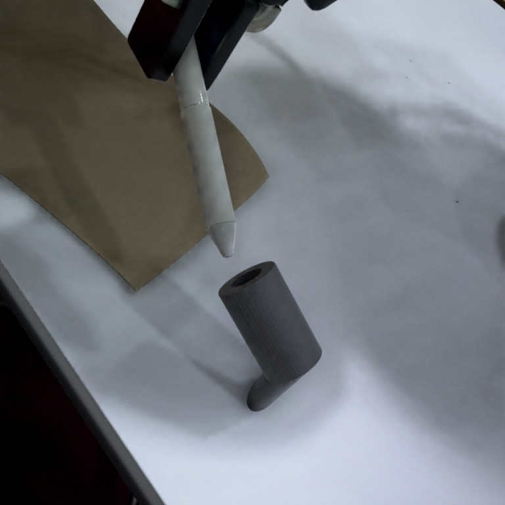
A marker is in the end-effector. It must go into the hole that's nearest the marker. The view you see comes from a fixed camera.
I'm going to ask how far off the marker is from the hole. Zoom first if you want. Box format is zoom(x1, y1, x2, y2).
zoom(110, 130, 300, 320)
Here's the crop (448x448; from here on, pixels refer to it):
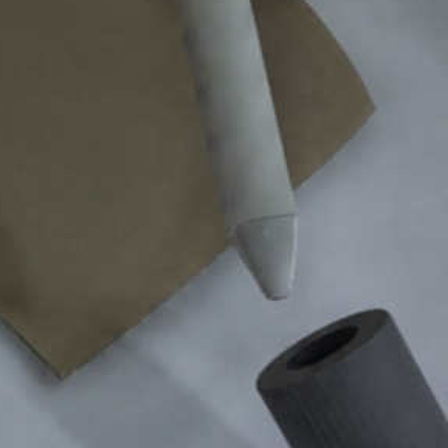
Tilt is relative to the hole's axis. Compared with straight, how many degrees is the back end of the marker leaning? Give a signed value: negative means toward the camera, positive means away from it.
+17°
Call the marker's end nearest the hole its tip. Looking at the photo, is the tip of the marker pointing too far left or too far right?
It's pointing too far left.
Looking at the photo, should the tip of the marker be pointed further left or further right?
It should be pointed further right.
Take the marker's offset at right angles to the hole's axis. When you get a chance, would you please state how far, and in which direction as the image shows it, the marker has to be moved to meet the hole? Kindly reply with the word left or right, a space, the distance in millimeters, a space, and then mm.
right 2.0 mm
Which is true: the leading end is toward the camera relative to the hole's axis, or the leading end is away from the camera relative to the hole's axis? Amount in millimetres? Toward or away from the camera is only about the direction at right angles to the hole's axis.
Toward, 1.2 mm
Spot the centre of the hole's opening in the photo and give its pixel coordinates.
(321, 347)
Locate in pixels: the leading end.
(278, 299)
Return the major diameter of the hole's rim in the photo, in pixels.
83 px
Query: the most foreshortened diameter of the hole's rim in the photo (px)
21 px
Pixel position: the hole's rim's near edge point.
(327, 357)
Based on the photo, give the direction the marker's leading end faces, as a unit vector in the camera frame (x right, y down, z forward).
[0.22, 0.97, -0.08]
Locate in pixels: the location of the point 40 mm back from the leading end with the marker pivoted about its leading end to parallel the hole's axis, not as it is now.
(136, 45)
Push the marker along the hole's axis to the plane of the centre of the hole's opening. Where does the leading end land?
(310, 356)
